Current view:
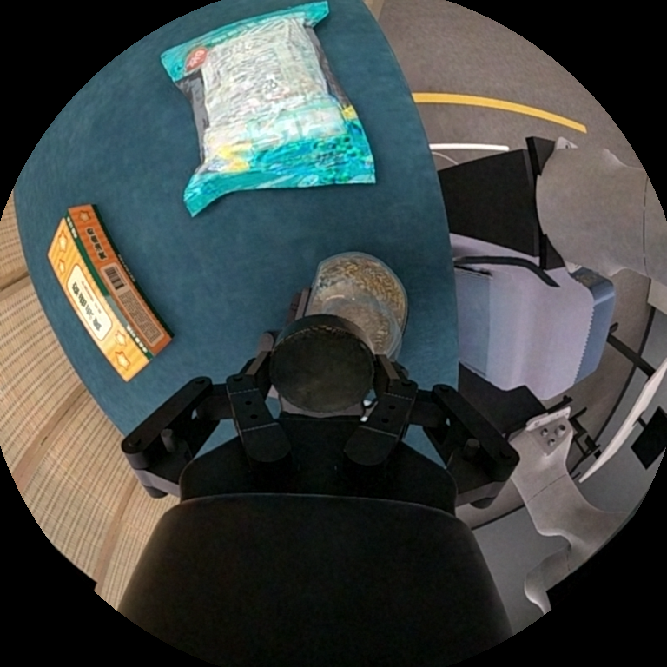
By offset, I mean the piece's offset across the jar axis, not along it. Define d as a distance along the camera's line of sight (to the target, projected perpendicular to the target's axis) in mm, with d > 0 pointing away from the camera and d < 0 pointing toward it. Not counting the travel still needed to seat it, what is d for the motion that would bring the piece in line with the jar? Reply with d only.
-5
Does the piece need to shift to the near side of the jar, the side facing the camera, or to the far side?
near
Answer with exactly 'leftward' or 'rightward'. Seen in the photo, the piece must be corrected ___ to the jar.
rightward
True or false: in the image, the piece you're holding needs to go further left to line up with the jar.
False
